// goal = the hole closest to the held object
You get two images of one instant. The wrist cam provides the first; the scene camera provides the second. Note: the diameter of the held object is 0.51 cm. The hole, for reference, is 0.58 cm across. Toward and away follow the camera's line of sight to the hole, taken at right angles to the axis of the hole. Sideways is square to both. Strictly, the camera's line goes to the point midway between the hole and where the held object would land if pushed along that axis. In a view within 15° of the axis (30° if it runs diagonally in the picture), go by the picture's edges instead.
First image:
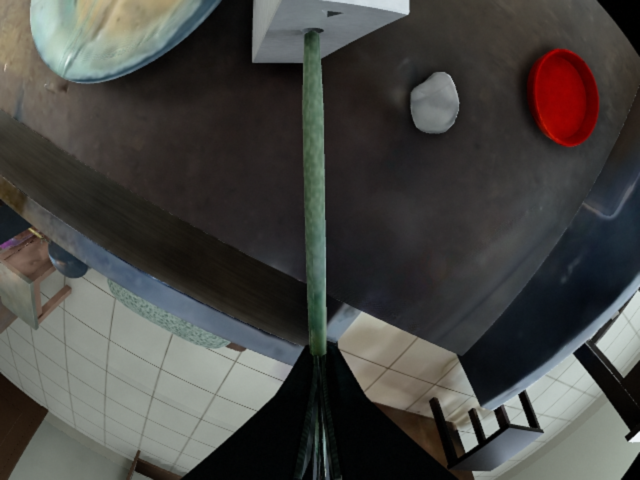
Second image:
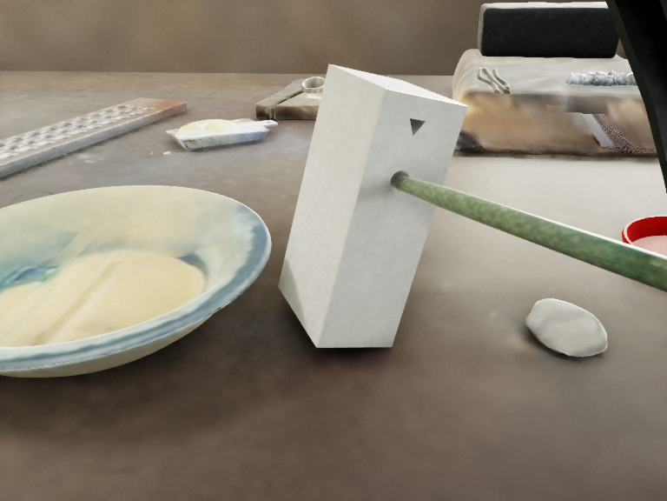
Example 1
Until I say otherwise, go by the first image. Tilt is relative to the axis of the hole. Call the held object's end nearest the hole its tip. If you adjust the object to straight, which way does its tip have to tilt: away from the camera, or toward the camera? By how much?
Toward the camera, 9 degrees
